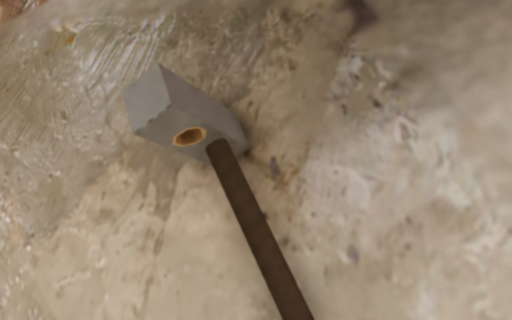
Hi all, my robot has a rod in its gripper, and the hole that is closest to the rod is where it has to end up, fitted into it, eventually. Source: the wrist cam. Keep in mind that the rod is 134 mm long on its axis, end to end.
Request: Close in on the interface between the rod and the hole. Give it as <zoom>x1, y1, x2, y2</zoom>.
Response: <zoom>140, 80, 270, 210</zoom>
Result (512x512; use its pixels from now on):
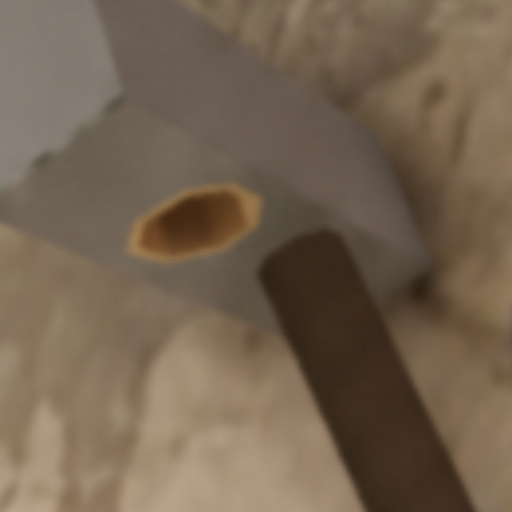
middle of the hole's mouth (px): (195, 225)
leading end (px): (299, 253)
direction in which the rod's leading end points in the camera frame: [-0.43, -0.85, 0.31]
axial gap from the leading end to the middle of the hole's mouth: 9 mm
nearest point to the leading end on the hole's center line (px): (215, 283)
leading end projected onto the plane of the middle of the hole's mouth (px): (278, 196)
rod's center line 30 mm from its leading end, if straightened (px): (375, 458)
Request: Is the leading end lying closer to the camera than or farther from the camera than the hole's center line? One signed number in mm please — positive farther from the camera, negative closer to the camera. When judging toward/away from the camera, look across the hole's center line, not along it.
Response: 0
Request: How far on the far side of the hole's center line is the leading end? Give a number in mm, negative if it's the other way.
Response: 0
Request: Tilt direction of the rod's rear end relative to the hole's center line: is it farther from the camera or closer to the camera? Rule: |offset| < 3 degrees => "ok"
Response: farther
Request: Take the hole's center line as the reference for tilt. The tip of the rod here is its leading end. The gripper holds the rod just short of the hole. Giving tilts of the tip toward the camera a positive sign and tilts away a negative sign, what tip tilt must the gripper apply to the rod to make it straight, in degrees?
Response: -8.1°
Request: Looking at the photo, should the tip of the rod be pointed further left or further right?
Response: It should be pointed further right.
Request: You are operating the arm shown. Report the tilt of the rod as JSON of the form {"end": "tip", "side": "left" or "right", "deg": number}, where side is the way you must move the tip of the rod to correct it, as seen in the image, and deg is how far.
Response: {"end": "tip", "side": "right", "deg": 4.7}
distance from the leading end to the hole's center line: 11 mm
